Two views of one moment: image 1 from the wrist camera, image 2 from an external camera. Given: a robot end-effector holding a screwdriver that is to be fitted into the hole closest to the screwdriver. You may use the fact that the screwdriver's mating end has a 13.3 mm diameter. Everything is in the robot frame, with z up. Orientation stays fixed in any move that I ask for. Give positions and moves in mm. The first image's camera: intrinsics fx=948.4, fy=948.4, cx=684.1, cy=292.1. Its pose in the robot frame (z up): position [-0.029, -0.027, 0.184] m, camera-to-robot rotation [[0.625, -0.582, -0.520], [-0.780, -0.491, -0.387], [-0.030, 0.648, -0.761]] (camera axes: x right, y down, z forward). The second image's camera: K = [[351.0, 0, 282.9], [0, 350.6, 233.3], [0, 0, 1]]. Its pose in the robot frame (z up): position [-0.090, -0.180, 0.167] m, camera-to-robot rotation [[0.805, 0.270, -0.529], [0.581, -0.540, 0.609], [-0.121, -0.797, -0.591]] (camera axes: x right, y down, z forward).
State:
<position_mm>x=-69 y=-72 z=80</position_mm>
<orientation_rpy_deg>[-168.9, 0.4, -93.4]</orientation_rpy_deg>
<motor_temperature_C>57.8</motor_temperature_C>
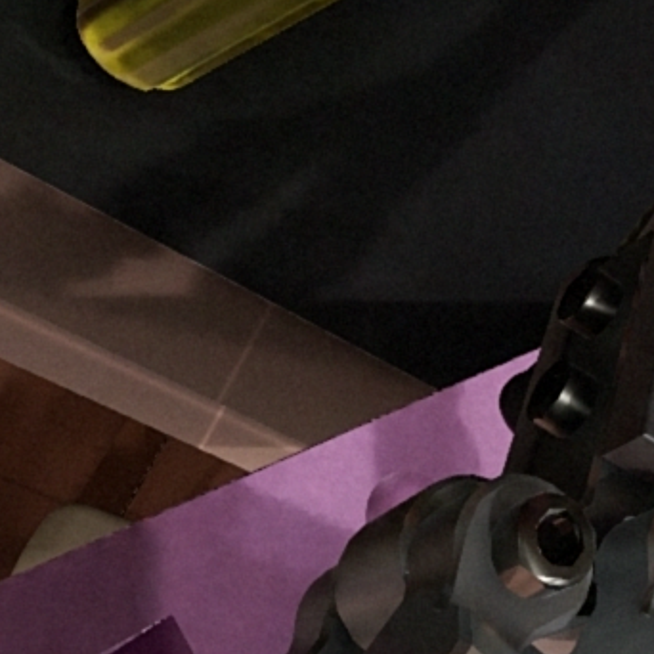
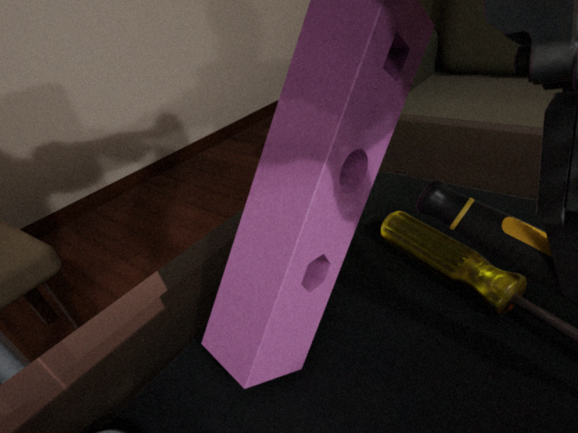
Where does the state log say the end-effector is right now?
x=-69 y=-72 z=80
